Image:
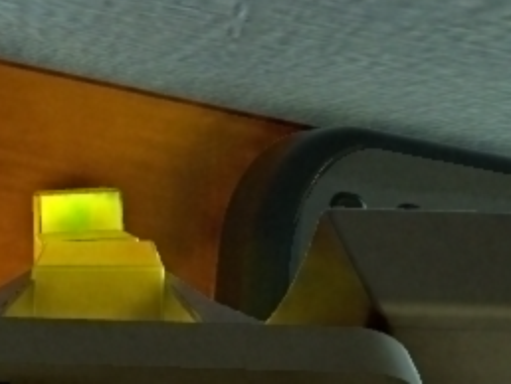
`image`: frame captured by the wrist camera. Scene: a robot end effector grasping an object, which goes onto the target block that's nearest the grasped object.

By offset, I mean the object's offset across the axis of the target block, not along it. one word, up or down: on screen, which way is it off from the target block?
up
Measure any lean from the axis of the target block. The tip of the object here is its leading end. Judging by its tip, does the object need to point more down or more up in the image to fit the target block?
down
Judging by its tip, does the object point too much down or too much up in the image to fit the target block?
up
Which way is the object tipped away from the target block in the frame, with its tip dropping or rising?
rising
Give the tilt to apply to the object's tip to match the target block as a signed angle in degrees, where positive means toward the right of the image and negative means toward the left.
-10°
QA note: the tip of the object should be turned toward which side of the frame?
Left
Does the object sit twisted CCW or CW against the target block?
It sits twisted 2° CW.
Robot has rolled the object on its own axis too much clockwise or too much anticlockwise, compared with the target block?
clockwise
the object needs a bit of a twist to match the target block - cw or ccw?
ccw
